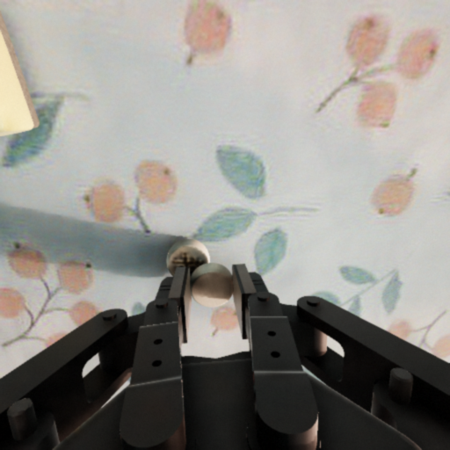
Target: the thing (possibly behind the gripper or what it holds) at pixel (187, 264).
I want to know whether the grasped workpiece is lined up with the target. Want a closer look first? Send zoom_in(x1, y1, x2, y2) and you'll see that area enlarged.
zoom_in(130, 180, 300, 350)
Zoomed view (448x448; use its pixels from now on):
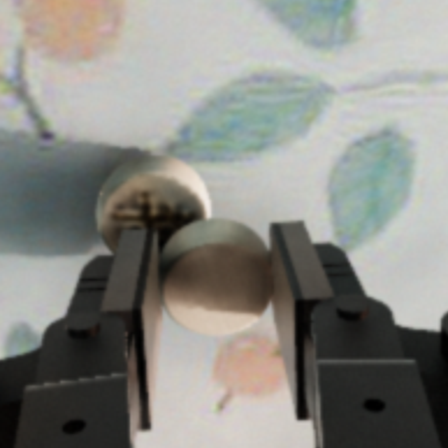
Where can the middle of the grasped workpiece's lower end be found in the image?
(215, 263)
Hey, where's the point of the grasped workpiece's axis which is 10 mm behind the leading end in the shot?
(216, 291)
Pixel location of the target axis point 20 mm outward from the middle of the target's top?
(147, 273)
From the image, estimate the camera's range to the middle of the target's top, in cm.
16.5 cm
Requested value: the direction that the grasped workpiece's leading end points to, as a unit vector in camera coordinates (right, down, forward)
[-0.07, -0.41, 0.91]
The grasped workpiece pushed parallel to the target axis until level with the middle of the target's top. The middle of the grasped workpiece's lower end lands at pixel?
(214, 257)
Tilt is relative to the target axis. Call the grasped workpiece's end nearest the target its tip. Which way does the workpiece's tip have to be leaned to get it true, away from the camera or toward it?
Away
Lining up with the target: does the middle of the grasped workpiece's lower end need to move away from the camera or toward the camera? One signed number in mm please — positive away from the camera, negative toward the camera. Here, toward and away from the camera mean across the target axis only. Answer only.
-8.3
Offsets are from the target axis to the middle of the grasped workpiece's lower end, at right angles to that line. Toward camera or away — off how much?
8.3 mm away from the camera.
